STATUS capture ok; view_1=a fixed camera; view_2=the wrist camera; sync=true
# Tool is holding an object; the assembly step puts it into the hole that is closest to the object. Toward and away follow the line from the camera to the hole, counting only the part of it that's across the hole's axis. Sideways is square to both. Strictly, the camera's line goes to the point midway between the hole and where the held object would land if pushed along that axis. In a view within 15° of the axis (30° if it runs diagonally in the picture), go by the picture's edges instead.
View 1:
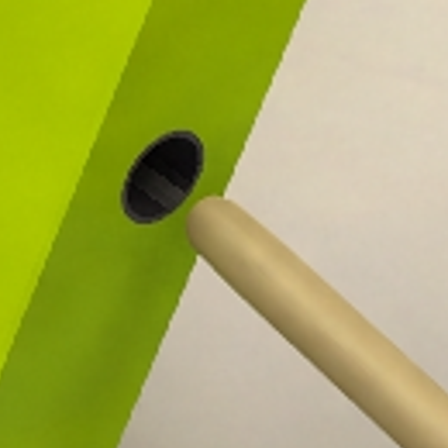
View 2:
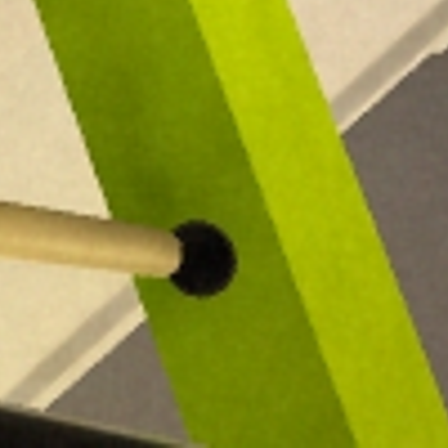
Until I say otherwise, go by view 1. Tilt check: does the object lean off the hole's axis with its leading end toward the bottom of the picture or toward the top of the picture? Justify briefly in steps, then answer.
Leading end at (203, 215)
10 mm back along its center line: (297, 302)
If it were straight, that would be at (304, 289)
The difference has a component of 14.6 px toward the bottom of the picture
At about 15.2 px/mm, that's 14.6 / 15.2 = 1.0 mm
Its back end leans asin(1.0 / 10) = 6° that way, so its leading end points toward the top of the picture
Answer: up
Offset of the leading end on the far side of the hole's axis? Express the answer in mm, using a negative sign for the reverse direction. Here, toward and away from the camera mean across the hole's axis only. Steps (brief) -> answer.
View 1: leading end at (203, 215), hole at (163, 177)
View 2: leading end at (165, 253), hole at (199, 258)
Let g be the gap along the axis, d the offset away from view 1's camera, and s the offset downward in view 1
s ≈ 0.4 mm
In view 1 it looks 3.7 mm out along the axis: 0.81 g + 0.59 d = 3.7
In view 2 it looks 2.9 mm out along the axis: 0.32 g + 0.92 d - 0.24 s = 2.9
Solving: g = 2.9 mm, d = 2.2 mm
Answer: 2.2
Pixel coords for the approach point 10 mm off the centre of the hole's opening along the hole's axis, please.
(263, 250)
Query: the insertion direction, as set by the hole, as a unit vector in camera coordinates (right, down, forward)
[-0.73, -0.50, 0.47]
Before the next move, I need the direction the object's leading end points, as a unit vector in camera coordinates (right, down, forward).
[-0.68, -0.59, 0.44]
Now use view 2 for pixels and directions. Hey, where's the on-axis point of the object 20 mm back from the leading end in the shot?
(84, 241)
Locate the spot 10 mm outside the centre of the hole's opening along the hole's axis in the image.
(164, 264)
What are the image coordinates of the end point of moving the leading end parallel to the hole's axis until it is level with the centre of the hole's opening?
(175, 251)
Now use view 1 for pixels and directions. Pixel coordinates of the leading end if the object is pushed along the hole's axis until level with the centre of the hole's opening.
(175, 194)
